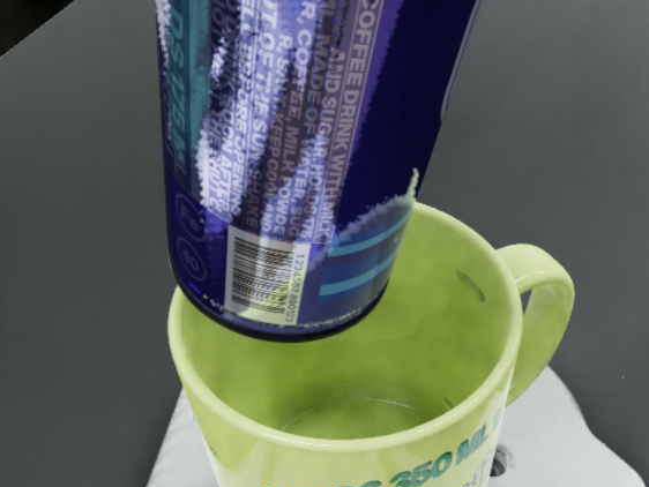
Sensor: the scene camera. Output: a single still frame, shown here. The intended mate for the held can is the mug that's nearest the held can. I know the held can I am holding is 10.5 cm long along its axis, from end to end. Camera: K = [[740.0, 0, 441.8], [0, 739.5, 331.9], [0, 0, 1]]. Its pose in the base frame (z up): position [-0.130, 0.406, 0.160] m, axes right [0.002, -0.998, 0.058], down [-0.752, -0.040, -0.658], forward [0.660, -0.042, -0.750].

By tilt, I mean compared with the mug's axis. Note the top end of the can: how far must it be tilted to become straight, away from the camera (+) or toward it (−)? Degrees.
8°
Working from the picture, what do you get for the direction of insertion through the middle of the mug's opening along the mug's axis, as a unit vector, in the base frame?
[0.00, 0.00, -1.00]
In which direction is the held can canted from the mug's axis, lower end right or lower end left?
Left
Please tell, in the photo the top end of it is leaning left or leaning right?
right
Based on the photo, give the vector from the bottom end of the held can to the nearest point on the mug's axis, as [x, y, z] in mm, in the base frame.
[-5.6, -16.0, 0.0]
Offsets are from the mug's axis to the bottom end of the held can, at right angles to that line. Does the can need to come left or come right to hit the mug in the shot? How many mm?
Right, 14.7 mm
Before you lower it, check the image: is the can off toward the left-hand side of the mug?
Yes
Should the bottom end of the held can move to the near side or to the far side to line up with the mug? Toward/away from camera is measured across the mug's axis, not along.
Near side
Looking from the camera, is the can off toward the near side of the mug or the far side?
Far side
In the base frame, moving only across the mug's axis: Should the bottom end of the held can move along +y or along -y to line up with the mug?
-y
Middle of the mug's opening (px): (349, 300)
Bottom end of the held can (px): (283, 253)
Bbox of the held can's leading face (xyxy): [168, 175, 389, 344]
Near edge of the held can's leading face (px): (286, 344)
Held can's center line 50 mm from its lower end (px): (307, 82)
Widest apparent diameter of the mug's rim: 333 px
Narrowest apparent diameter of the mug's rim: 239 px
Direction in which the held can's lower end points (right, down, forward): [-0.26, 0.55, 0.79]
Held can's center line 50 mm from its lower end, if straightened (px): (256, 58)
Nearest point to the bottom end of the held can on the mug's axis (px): (348, 272)
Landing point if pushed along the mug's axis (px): (287, 281)
